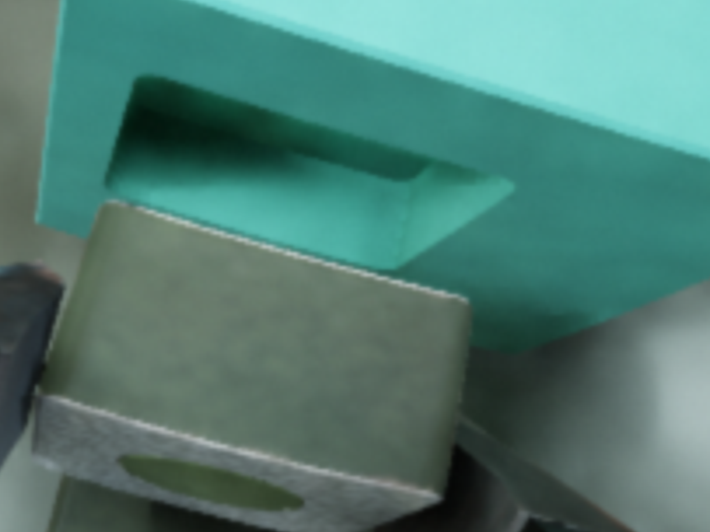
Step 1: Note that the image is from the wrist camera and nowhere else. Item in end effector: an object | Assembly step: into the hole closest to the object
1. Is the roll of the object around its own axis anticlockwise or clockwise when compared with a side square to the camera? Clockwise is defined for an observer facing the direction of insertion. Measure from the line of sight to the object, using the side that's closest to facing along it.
Clockwise
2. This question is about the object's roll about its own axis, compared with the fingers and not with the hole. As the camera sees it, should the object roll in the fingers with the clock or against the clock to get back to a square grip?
with the clock
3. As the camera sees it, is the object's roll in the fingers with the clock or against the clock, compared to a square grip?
against the clock
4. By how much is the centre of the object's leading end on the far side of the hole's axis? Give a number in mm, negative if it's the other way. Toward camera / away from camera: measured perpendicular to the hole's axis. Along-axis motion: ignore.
0.0
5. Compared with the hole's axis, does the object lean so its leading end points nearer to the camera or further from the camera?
Further
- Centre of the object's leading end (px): (255, 300)
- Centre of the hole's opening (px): (286, 190)
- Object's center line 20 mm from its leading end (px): (212, 475)
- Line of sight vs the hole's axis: 70°
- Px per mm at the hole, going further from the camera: 3.0
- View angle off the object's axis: 69°
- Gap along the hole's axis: 13.3 mm
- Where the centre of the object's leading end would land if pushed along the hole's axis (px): (283, 189)
